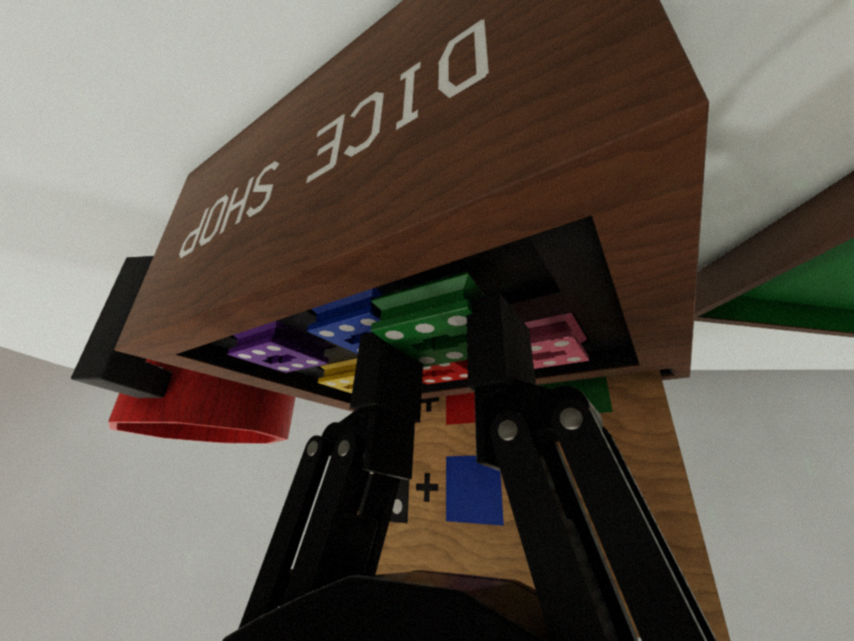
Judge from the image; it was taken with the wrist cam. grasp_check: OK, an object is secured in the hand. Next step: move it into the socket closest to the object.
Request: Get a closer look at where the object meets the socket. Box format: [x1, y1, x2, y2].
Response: [200, 70, 640, 510]
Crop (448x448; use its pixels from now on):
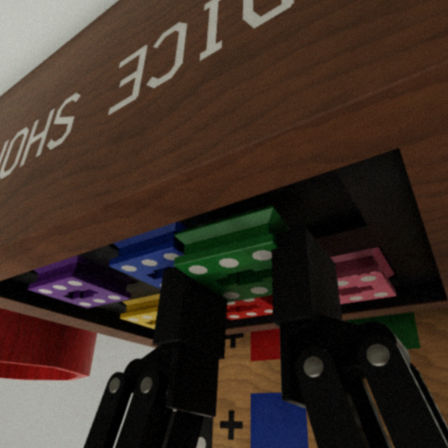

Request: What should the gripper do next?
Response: Tilt the object's back end 4 degrees further from the camera, pivoting on its leading end. Turn it 4 degrees anticlockwise, as seen from its back end. Shift the object 13.2 mm to the right and 2.8 mm nearer to the camera. Then push it straight in.

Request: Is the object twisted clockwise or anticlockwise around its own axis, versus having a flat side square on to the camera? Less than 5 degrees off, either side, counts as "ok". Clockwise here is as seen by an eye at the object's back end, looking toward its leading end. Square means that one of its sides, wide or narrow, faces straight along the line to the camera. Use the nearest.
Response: Anticlockwise

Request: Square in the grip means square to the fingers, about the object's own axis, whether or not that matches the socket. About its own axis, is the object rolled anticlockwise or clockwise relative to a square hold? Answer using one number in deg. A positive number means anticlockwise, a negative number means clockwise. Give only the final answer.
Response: -5

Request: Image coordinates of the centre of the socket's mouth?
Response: [297, 215]

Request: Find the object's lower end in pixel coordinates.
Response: [245, 239]

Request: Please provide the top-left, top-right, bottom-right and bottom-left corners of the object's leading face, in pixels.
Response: [179, 226], [271, 200], [306, 251], [227, 268]

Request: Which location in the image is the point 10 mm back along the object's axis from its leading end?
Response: [245, 274]

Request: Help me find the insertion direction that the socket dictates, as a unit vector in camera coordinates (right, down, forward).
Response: [0.02, -0.90, 0.43]

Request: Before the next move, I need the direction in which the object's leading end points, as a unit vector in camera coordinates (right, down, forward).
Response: [0.04, -0.87, 0.49]

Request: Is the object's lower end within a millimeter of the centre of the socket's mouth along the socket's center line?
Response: No

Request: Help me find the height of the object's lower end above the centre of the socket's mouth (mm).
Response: 4.8

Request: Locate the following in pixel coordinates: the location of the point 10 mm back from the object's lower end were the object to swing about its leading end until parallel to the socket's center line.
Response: [245, 275]

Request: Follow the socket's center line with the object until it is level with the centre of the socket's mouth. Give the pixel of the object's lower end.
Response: [246, 223]
